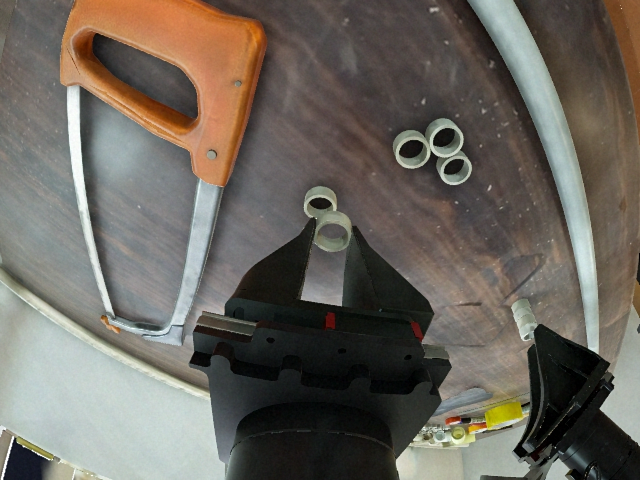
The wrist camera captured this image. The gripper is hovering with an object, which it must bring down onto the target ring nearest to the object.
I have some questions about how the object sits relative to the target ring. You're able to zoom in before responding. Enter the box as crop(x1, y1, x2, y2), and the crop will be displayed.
crop(280, 160, 380, 260)
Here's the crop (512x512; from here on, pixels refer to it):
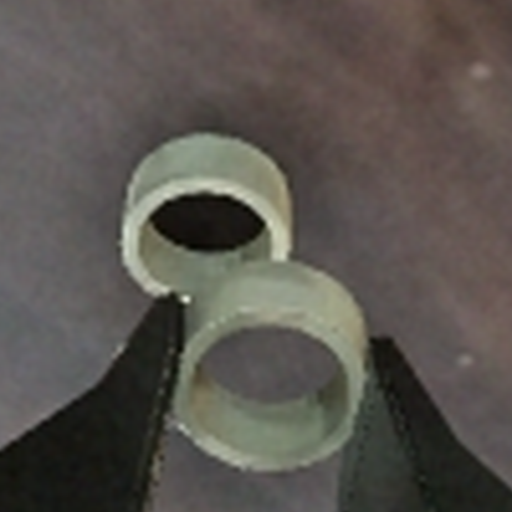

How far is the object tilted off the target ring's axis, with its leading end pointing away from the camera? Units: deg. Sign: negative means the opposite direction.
7

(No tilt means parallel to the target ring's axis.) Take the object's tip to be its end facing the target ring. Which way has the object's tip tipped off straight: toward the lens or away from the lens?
Away from the lens, by 7°.

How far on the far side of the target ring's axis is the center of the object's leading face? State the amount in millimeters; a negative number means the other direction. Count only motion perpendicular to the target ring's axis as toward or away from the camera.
-6.3

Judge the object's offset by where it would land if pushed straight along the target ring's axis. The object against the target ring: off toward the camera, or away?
toward the camera

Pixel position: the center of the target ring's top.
(205, 247)

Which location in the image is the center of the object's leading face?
(271, 340)

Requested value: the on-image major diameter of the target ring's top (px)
168 px

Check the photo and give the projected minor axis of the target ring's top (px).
133 px

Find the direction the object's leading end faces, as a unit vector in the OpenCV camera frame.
[0.05, -0.59, 0.81]

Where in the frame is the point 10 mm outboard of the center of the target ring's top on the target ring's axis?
(201, 296)

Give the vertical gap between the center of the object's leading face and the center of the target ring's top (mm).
25.1 mm

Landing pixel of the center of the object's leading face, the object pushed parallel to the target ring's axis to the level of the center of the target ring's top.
(273, 209)

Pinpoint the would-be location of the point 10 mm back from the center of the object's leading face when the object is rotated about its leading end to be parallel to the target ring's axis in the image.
(270, 401)

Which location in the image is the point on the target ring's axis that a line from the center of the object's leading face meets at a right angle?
(196, 379)

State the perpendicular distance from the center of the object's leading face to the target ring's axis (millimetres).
10.4 mm
